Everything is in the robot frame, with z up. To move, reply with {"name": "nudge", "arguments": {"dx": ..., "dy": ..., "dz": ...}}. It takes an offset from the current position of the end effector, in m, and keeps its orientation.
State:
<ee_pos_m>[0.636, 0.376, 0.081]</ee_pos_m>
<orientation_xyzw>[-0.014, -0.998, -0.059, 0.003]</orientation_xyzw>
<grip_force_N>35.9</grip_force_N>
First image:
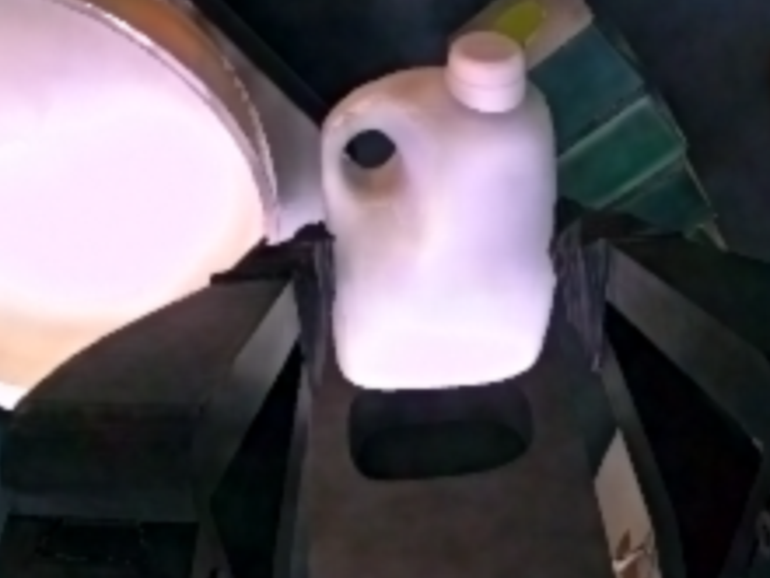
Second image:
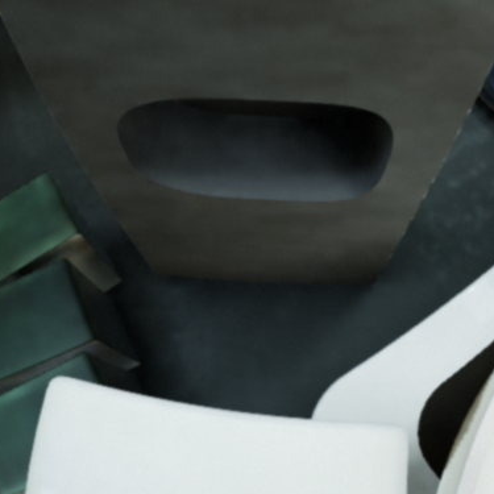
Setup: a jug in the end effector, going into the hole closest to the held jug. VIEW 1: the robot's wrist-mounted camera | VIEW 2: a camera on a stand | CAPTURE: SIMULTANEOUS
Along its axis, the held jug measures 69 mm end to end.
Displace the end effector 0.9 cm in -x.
{"name": "nudge", "arguments": {"dx": -0.009, "dy": 0.000, "dz": 0.000}}
